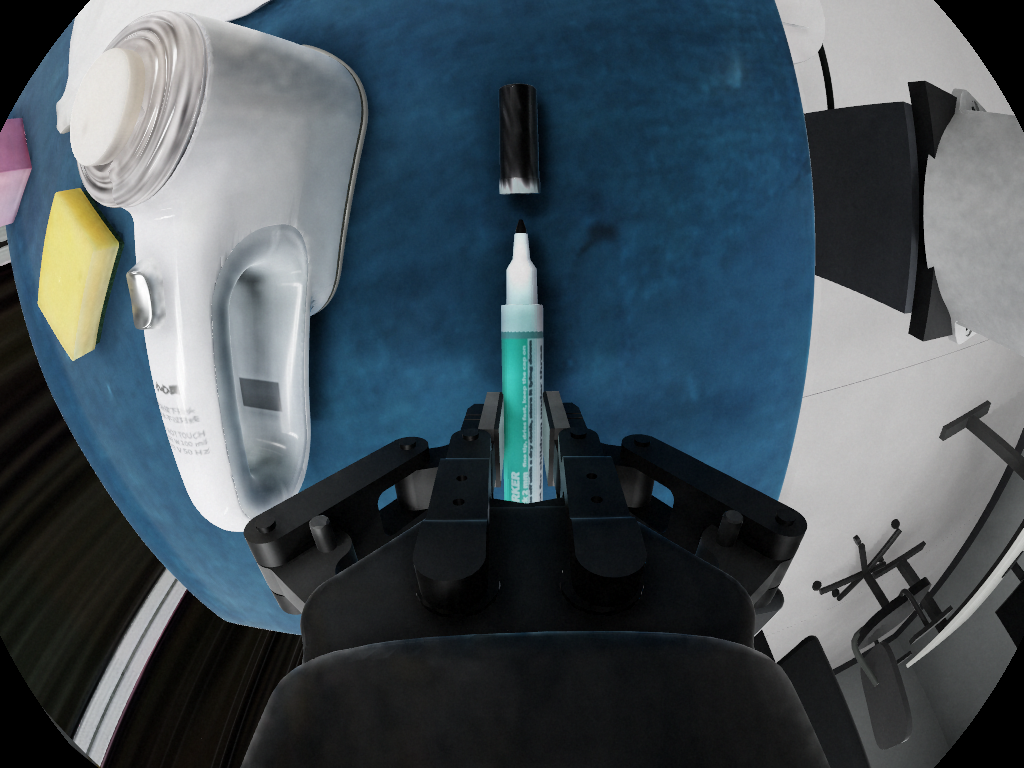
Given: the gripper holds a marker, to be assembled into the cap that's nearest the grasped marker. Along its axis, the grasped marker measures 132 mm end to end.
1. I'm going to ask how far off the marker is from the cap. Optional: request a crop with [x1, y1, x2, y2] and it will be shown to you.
[450, 150, 570, 270]
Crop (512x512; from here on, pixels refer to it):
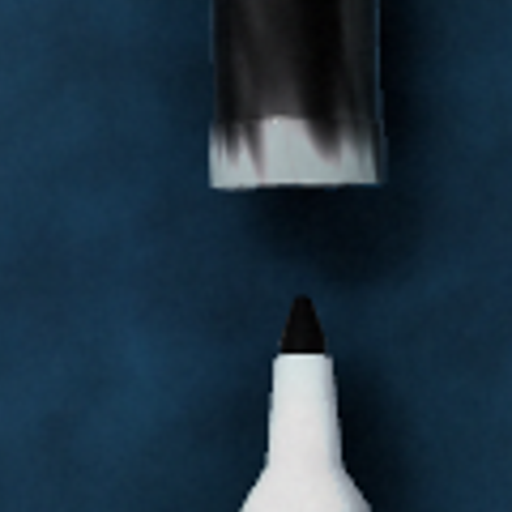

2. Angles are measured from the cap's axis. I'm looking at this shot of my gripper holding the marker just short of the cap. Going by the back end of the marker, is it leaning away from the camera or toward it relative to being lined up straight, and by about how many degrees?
Toward the camera, 18°

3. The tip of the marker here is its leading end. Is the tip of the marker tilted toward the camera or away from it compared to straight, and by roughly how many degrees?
Away from the camera, 18°
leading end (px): (302, 298)
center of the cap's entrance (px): (297, 187)
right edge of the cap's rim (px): (365, 186)
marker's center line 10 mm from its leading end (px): (303, 402)
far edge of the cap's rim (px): (298, 188)
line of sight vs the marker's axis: 74°
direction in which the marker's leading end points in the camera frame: [-0.01, -0.99, -0.15]
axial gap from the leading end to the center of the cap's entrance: 10.5 mm
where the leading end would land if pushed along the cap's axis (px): (300, 186)
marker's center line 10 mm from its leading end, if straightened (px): (304, 404)
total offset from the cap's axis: 2.2 mm
